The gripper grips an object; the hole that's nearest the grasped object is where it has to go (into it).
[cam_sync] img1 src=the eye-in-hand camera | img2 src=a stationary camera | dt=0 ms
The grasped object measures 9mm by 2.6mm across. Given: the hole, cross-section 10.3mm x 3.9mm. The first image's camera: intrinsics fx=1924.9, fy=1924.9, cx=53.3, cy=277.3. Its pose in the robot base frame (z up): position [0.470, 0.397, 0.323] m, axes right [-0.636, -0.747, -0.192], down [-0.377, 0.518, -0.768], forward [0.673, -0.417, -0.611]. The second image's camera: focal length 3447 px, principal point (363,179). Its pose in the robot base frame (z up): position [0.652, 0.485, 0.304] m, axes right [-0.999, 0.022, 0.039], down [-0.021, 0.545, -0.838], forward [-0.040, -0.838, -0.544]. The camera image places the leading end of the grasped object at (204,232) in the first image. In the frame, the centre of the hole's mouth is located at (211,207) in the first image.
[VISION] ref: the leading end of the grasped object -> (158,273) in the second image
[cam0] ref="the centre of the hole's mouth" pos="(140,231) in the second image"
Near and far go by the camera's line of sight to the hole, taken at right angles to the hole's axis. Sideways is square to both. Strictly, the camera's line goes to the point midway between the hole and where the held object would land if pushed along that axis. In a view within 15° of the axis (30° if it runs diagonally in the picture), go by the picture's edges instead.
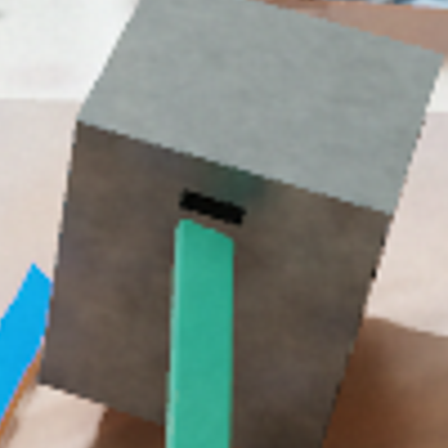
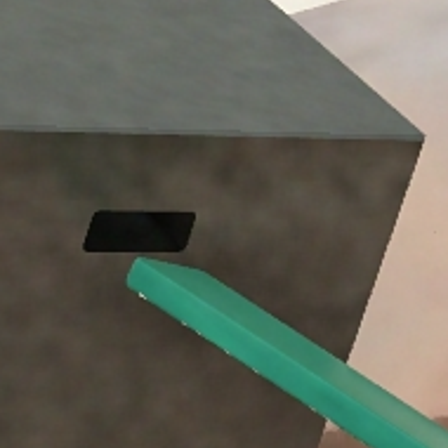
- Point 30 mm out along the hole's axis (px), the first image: (157,335)
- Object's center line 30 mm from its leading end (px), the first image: (200,367)
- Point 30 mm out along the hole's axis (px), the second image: (329,424)
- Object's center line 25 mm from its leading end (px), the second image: (377,417)
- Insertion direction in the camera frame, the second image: [-0.53, -0.48, 0.70]
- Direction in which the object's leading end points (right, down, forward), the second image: [-0.71, -0.43, 0.55]
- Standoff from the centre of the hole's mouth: 3.8 mm
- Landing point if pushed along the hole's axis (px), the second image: (136,250)
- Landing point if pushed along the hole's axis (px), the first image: (211,217)
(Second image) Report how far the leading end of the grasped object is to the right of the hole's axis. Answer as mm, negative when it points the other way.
-1.3
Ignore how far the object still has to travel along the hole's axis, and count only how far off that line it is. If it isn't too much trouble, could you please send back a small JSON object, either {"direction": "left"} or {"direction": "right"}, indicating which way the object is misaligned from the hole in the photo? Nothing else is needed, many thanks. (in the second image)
{"direction": "left"}
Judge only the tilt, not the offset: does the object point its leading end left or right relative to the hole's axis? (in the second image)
Left
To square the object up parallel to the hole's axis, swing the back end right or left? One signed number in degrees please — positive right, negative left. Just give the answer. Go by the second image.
-10
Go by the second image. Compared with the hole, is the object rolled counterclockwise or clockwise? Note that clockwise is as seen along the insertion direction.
Clockwise
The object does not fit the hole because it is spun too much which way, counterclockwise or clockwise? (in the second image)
clockwise
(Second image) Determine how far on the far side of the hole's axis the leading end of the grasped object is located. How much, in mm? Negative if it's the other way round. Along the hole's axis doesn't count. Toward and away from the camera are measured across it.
+1.3
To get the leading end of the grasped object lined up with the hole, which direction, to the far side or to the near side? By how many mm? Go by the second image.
Near side, 1.3 mm
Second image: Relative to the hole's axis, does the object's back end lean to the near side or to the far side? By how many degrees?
Far side, 10°
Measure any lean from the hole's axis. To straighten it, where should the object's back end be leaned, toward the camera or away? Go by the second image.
It should be leaned toward the camera.
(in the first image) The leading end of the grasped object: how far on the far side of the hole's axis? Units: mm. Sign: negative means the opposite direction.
+1.8
